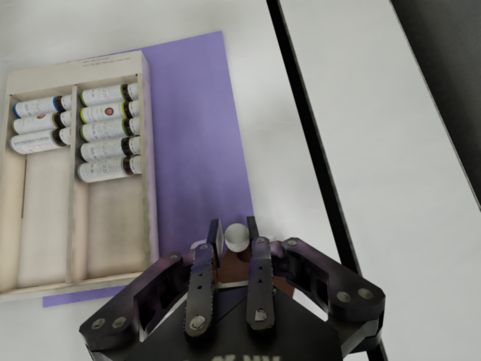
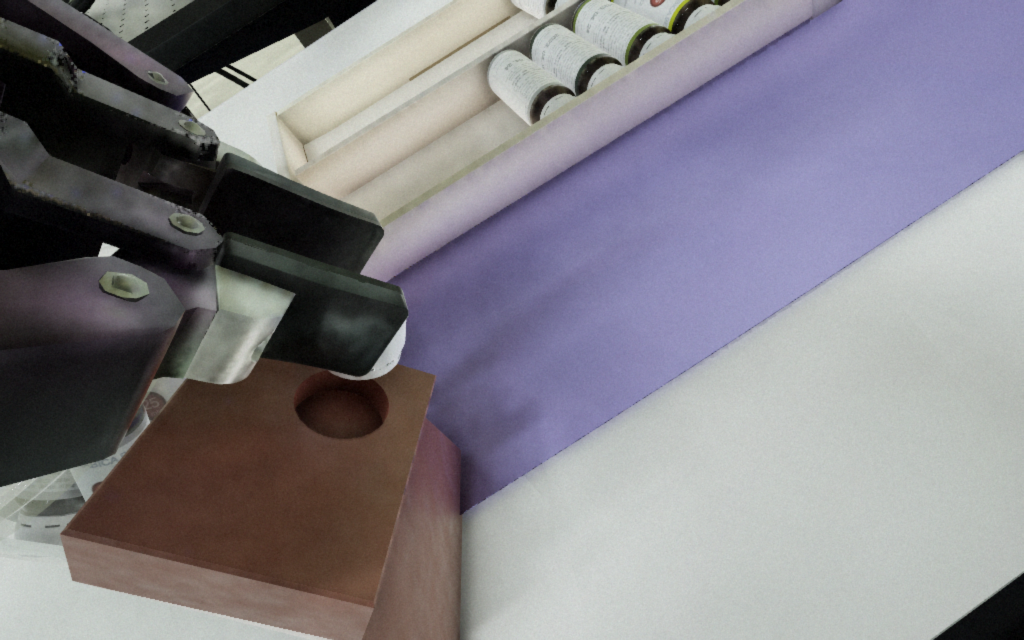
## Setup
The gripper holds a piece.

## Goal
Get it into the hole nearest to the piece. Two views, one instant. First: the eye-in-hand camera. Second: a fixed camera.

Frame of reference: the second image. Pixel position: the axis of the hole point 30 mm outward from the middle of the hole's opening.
[362, 310]
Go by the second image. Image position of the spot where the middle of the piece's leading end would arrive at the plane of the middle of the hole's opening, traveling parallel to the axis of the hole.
[353, 377]
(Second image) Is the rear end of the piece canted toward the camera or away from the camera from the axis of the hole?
toward
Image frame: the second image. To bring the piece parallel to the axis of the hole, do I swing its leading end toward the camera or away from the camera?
toward
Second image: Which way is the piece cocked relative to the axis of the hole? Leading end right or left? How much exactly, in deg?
right, 7.2 degrees
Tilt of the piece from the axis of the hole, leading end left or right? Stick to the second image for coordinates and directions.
right
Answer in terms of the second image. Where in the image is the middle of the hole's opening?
[342, 402]
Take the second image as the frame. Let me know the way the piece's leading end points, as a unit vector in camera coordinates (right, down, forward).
[-0.20, 0.75, 0.63]
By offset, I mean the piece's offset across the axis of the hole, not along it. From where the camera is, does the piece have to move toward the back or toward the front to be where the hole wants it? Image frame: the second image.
front
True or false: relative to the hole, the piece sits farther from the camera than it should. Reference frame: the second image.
True
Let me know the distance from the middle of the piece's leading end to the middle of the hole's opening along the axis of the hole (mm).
9.8 mm
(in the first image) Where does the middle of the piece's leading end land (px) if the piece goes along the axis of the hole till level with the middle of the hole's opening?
[238, 248]
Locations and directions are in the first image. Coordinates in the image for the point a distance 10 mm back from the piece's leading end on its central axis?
[236, 235]
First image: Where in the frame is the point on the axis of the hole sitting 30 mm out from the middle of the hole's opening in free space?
[245, 228]
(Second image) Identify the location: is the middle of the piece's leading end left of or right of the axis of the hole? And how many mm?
right, 1.3 mm
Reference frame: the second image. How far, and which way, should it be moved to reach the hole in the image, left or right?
1.3 mm left
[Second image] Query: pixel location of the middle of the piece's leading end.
[359, 350]
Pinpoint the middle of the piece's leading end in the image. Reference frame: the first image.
[237, 241]
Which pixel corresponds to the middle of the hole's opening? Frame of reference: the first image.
[248, 251]
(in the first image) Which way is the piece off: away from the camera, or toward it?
away
